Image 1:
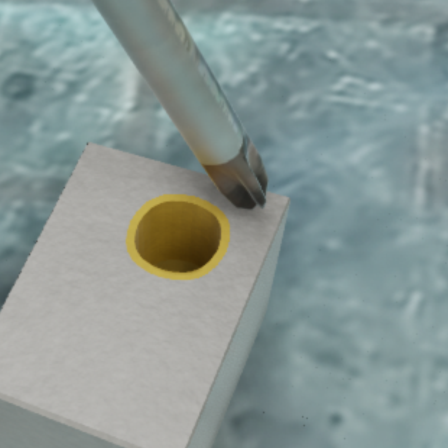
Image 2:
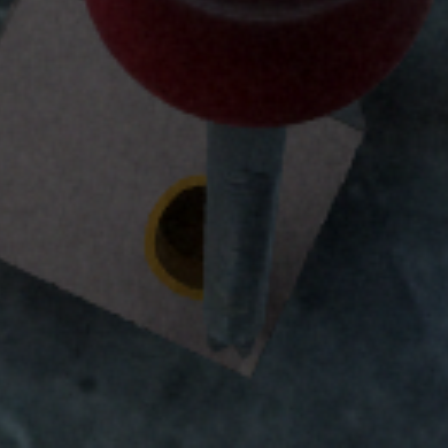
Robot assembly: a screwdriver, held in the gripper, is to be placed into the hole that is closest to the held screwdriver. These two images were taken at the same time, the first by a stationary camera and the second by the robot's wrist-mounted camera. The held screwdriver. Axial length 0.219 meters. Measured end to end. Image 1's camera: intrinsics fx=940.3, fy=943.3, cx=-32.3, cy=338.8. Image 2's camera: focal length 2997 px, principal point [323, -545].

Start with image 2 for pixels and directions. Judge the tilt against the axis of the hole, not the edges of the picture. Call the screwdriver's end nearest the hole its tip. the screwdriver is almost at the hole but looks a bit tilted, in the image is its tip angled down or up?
its tip is angled down.

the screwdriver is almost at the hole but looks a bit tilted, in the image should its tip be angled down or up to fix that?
its tip should be angled up.

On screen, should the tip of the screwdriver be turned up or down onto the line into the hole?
up

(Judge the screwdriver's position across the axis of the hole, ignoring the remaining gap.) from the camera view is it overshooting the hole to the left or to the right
to the right

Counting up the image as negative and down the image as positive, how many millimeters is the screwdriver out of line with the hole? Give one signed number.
+10 mm

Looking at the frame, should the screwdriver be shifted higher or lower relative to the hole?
Higher
